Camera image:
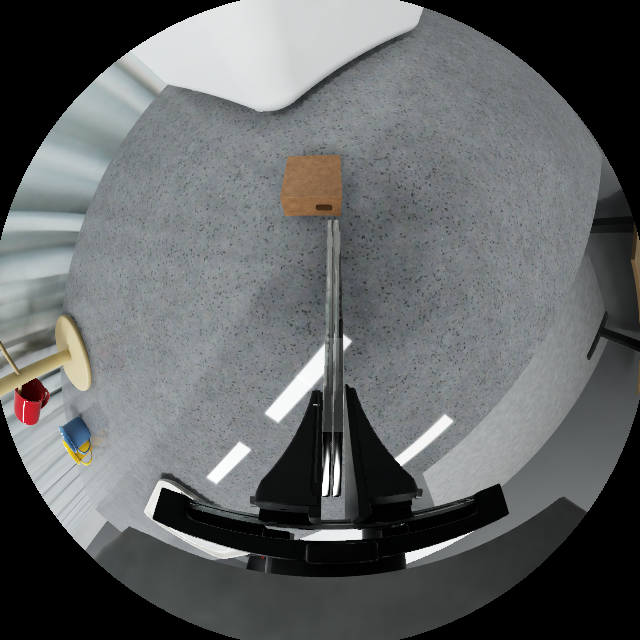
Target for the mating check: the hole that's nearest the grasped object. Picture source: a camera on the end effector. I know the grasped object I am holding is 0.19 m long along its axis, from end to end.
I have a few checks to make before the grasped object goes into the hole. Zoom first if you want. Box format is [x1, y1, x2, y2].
[290, 160, 390, 260]
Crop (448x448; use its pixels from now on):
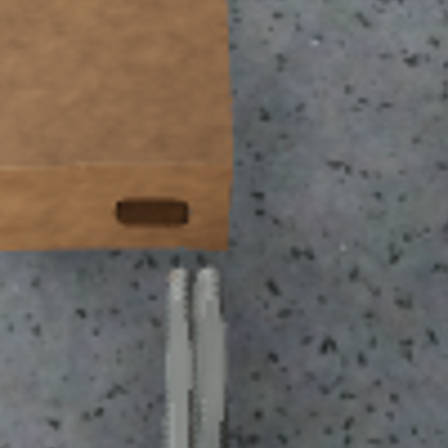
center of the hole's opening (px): (152, 213)
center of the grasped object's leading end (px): (195, 272)
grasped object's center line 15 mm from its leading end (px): (196, 361)
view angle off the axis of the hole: 49°
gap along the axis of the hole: 12.2 mm
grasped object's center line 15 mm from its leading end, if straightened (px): (195, 353)
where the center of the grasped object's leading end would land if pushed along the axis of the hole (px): (195, 212)
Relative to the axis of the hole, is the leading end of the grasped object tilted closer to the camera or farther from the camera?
closer
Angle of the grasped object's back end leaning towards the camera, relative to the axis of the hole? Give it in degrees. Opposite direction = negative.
-9
